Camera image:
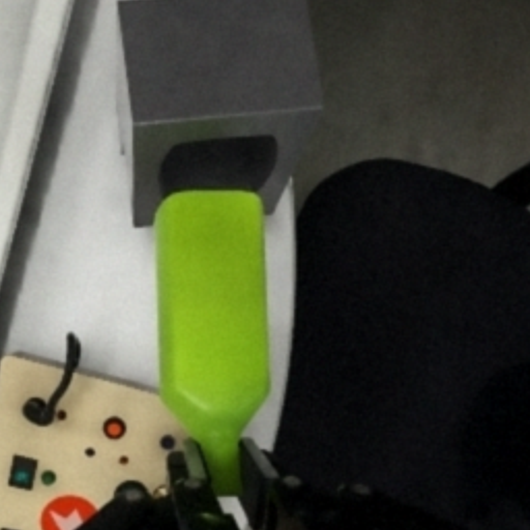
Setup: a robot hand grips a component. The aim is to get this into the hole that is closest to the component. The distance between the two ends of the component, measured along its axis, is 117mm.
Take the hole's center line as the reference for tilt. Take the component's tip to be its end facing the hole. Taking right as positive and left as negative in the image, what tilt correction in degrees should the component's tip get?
-5°
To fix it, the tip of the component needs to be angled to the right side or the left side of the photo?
It needs to be angled to the left side.
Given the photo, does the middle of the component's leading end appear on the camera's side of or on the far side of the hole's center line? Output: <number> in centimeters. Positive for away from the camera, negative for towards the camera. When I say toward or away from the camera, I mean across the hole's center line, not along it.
0.2
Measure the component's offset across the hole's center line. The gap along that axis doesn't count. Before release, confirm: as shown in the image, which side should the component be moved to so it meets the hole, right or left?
Right
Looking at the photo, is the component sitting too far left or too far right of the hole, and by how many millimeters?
Too far left, 6 mm
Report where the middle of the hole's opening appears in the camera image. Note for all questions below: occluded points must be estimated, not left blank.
[216, 172]
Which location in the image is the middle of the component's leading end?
[207, 216]
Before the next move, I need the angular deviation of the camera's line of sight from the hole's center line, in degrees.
51
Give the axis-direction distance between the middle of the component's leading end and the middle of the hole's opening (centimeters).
1.6
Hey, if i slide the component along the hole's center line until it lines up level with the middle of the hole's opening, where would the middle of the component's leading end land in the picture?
[202, 180]
